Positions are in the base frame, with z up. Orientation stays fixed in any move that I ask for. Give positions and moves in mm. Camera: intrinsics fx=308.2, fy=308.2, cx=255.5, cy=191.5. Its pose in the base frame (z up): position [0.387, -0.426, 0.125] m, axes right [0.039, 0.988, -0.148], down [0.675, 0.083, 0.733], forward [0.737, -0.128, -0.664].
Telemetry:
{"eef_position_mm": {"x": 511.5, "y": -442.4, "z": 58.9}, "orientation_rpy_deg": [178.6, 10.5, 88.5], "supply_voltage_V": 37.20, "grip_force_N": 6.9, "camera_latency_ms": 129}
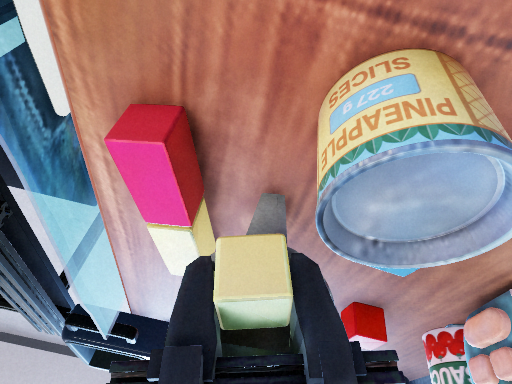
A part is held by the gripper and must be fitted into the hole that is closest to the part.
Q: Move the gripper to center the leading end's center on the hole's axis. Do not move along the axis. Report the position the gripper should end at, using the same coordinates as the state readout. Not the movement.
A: {"x": 511.5, "y": -441.3, "z": 63.3}

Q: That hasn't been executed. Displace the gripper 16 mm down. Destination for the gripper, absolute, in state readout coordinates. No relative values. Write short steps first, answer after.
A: Now at {"x": 511.5, "y": -442.4, "z": 58.9}
Move by {"x": 0.0, "y": 0.0, "z": -16.0}
x: 511.5 + 0.0 = 511.5
y: -442.4 + 0.0 = -442.4
z: 58.9 - 16.0 = 42.9
=> {"x": 511.5, "y": -442.4, "z": 42.9}

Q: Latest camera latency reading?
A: 129 ms
